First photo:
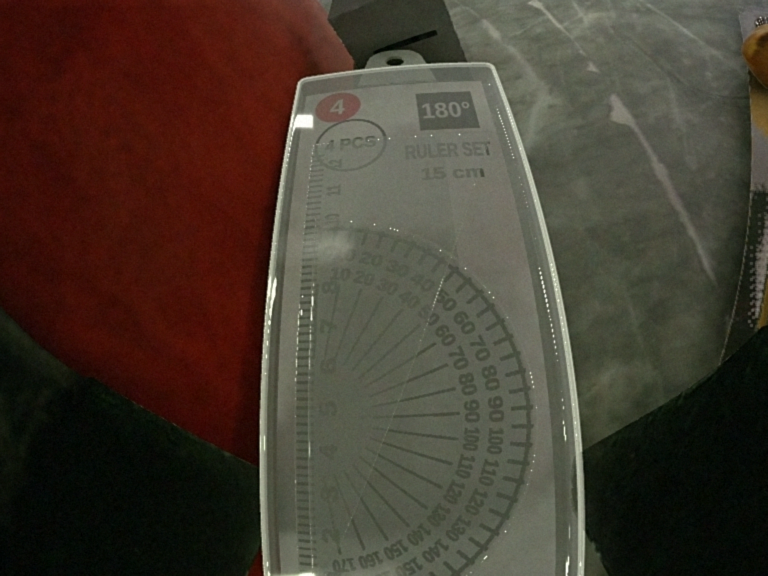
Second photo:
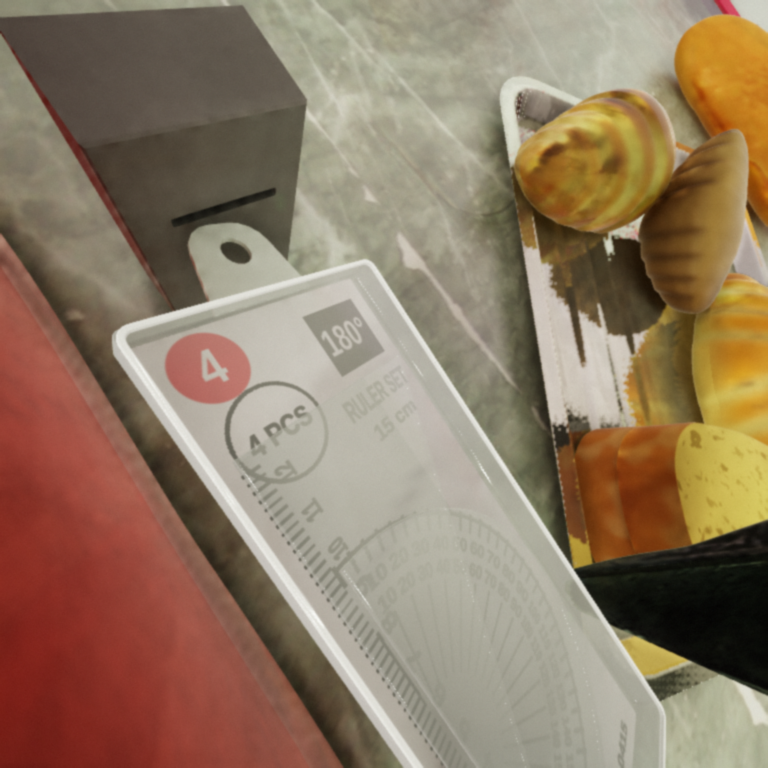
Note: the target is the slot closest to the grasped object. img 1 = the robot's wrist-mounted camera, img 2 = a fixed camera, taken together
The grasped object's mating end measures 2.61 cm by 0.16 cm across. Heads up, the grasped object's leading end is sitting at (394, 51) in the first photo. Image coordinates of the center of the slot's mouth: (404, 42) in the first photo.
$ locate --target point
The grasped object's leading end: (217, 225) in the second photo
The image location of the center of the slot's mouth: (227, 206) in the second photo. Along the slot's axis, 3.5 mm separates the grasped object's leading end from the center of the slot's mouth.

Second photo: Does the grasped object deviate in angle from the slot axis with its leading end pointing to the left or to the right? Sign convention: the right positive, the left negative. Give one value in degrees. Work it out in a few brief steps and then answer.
Leading end at (217, 225)
50 mm back along its center line: (329, 393)
If it were straight, that would be at (332, 391)
The difference has a component of 3.3 px to the left
At about 4.03 px/mm, that's 3.3 / 4.03 = 0.8 mm
Its tail end leans asin(0.8 / 50) = 1° that way, so its leading end points to the right
So: 1

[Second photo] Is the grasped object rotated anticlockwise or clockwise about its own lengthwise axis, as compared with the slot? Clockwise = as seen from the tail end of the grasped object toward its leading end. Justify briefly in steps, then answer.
Across its leading end, its midline runs from (188, 228) to (243, 222)
Matched to the slot, that would run from (189, 234) to (244, 216)
So it's rolled about 18° clockwise
So: Clockwise

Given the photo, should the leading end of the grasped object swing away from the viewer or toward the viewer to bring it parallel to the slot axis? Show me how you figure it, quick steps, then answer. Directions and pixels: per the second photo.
If it were straight, the grasped object would be seen about 56° from end-on
It's seen about 58° from end-on
Its tail end leans 58 - 56 = 2° away from the viewer, so its leading end points toward the viewer
So: Away

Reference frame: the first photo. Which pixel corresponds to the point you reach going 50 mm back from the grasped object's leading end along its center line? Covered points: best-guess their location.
(400, 136)

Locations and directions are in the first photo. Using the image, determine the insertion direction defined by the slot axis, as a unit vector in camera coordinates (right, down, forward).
[-0.01, -0.91, 0.41]

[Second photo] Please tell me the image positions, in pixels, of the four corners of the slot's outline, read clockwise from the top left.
(170, 219), (275, 187), (275, 195), (173, 227)

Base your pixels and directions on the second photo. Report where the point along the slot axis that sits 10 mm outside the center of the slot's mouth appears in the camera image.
(249, 239)

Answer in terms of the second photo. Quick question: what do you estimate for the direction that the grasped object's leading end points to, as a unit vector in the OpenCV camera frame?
[-0.55, -0.84, -0.03]

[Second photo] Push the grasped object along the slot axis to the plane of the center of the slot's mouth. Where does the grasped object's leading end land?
(209, 213)

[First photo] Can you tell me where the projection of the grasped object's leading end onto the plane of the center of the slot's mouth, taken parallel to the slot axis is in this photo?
(394, 47)

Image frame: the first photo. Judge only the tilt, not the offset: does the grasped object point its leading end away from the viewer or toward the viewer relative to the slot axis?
Toward

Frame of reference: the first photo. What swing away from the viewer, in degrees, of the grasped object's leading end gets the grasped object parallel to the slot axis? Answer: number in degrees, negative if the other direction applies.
2
